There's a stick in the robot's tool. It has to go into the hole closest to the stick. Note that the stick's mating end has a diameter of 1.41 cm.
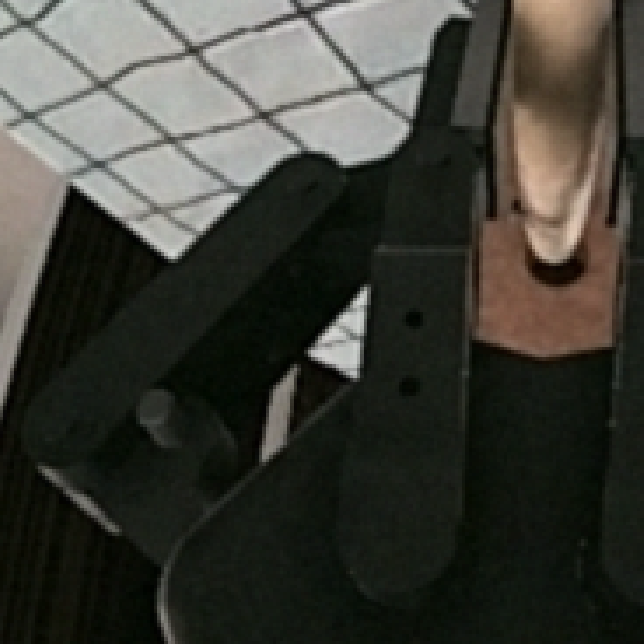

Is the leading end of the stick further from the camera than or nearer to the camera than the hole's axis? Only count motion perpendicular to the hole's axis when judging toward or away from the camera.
nearer
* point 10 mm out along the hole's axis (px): (556, 238)
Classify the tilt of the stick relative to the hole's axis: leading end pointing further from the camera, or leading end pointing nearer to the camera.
nearer
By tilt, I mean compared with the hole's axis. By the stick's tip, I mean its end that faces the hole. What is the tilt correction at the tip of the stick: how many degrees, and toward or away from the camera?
4° away from the camera
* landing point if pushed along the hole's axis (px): (554, 264)
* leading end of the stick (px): (554, 244)
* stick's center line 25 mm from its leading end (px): (556, 184)
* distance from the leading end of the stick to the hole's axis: 2.3 mm
